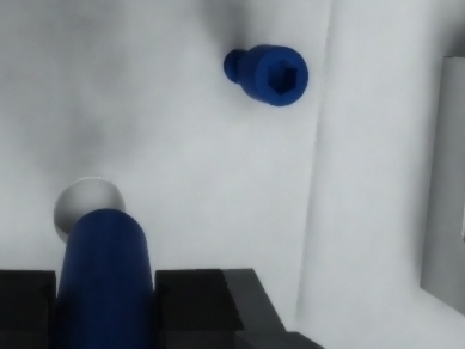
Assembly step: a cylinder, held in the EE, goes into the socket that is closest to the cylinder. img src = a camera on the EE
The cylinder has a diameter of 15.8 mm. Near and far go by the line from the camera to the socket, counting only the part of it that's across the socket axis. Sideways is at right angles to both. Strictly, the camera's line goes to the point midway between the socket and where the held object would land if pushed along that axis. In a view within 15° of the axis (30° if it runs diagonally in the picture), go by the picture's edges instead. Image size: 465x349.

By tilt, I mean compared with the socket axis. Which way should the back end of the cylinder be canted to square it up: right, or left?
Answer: It should be canted right.
